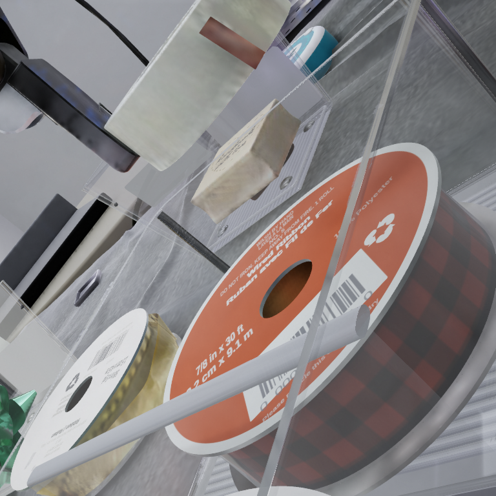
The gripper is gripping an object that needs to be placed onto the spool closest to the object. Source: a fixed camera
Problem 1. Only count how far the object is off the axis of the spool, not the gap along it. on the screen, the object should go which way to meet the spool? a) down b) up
a
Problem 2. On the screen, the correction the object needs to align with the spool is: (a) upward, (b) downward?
(b) downward
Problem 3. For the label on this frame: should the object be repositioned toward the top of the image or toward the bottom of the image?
Bottom
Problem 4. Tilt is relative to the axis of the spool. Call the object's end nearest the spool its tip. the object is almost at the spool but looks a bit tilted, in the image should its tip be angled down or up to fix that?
its tip should be angled down.
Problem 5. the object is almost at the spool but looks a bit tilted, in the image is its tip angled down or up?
its tip is angled up.
